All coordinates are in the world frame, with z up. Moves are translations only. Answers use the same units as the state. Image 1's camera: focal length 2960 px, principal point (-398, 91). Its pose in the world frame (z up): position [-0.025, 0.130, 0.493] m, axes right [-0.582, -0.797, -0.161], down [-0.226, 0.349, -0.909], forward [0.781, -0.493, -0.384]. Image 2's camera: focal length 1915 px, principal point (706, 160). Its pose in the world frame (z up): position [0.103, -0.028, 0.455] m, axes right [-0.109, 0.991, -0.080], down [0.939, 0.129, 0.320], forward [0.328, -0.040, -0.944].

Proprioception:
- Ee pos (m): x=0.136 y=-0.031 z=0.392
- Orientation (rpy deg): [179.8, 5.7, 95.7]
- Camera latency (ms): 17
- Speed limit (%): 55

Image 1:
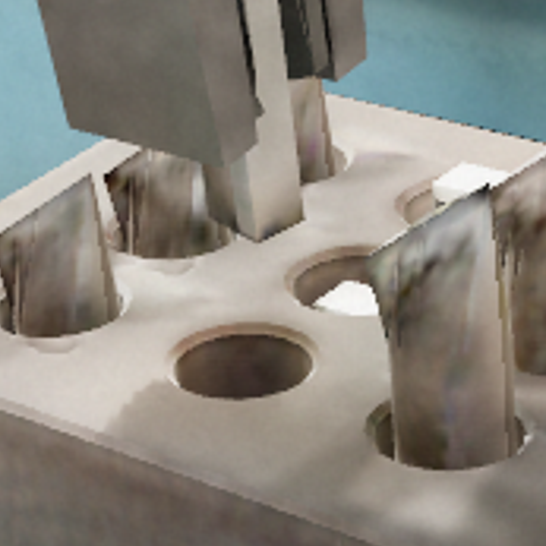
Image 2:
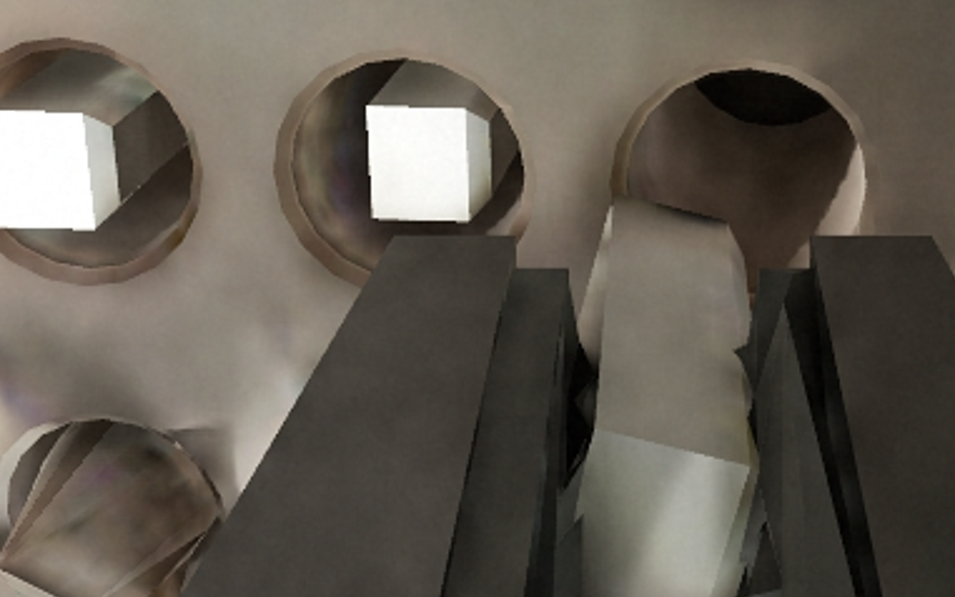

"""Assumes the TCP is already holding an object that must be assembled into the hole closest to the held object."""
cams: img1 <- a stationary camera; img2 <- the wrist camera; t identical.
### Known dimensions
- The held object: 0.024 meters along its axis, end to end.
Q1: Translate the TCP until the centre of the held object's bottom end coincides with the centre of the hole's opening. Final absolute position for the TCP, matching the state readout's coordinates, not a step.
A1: x=0.136 y=-0.028 z=0.380
